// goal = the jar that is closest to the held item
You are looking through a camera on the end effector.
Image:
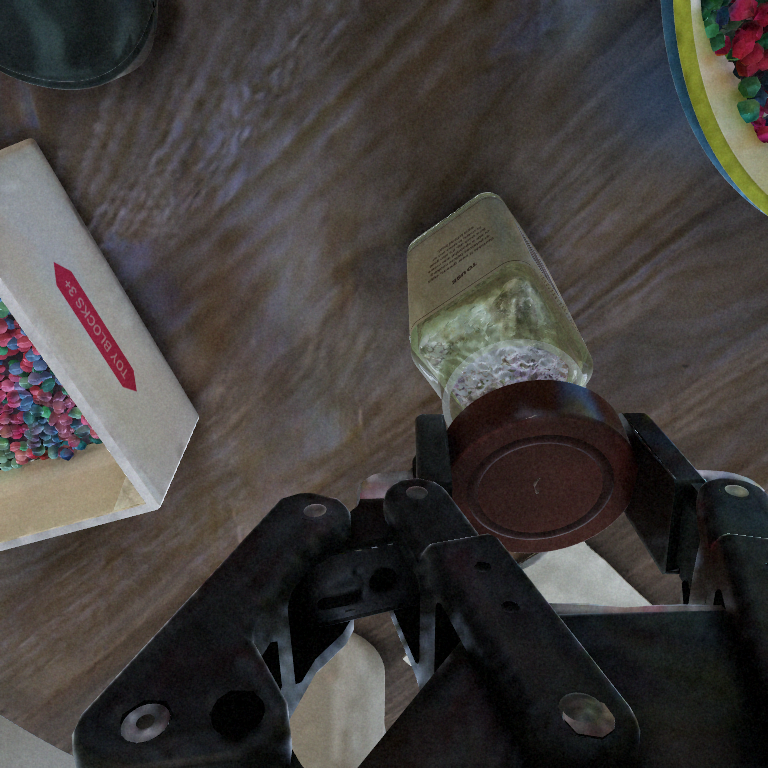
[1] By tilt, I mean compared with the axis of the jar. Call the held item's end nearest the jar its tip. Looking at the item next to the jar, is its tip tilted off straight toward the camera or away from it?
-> Its tip is tilted off toward the camera.

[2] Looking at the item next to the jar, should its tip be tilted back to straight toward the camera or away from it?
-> Its tip should be tilted back away from the camera.

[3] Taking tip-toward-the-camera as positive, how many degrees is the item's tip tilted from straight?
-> 4 degrees

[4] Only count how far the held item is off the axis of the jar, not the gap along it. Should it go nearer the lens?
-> Yes

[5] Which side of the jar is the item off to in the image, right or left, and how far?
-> Right, 0.6 mm
